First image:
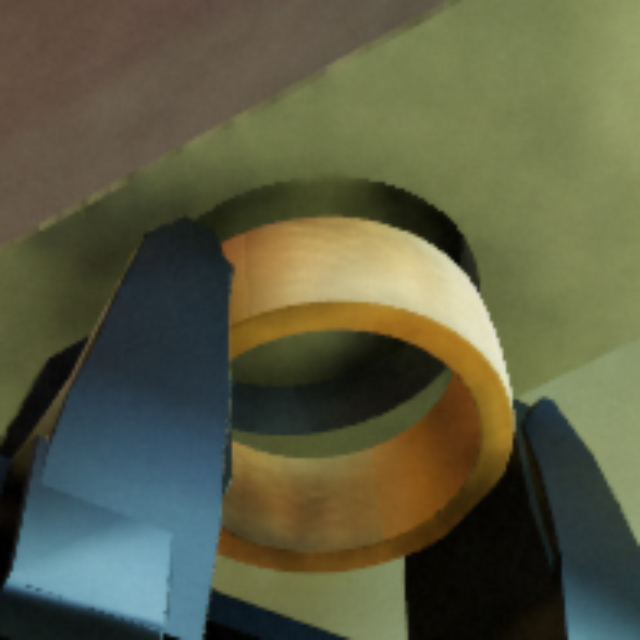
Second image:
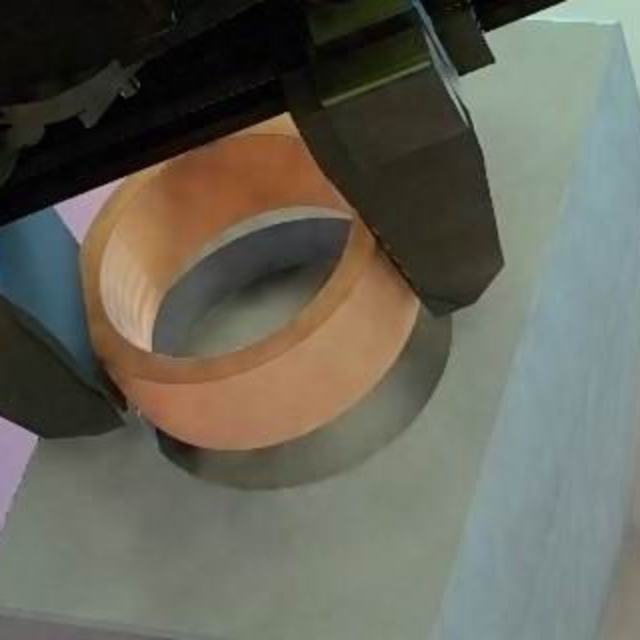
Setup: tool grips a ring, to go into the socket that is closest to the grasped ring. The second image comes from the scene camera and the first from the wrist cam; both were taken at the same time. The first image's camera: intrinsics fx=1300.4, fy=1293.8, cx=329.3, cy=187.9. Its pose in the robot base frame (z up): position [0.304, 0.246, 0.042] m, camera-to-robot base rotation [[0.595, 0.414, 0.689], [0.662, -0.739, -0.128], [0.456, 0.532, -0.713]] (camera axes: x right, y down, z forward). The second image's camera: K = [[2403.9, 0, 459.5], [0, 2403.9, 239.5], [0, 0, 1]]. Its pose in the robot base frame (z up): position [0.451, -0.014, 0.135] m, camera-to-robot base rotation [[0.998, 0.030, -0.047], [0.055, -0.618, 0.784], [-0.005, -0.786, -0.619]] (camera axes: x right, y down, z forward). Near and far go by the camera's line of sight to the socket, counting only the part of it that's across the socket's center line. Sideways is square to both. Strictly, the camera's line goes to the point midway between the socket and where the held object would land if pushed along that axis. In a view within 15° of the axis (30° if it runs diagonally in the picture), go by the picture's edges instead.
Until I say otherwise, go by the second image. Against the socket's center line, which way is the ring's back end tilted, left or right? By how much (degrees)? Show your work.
Leading end at [271, 312]
10 mm back along its center line: [240, 266]
If it were straight, that would be at [248, 264]
The difference has a component of 8.4 px left
At about 8.34 px/mm, that's 8.4 / 8.34 = 1.0 mm
Its back end leans asin(1.0 / 10) = 6° that way, so its leading end points right
So: Left, 6 degrees

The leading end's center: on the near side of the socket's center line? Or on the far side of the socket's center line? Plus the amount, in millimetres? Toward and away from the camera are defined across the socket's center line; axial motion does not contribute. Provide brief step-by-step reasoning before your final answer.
The second image: leading end at [271, 312], socket at [291, 348]
The first image: leading end at [318, 356], socket at [310, 316]
Let g be the gap along the axis, d the offset away from the second image's camera, and s the offset to the right in the second image
s ≈ -0.3 mm
In the second image it looks 5.0 mm out along the axis: 0.63 g + 0.77 d = 5.0
In the first image it looks 4.8 mm out along the axis: 0.69 g - 0.62 d + 0.39 s = 4.8
Solving: g = 7.5 mm, d = 0.4 mm
So: Far side, 0.4 mm
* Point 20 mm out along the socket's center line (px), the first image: [337, 440]
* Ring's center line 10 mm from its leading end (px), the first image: [325, 416]
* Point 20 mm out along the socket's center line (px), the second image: [245, 252]
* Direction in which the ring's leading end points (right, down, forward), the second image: [0.32, 0.58, 0.75]
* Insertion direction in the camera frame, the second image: [0.22, 0.61, 0.76]
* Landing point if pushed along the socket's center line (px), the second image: [288, 347]
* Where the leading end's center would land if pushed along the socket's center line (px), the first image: [309, 313]

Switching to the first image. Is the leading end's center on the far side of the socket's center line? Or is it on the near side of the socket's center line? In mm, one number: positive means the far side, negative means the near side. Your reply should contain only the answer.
-0.5

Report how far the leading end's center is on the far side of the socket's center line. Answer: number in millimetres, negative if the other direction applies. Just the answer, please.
-0.5

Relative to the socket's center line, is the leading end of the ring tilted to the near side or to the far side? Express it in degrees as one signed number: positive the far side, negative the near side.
4
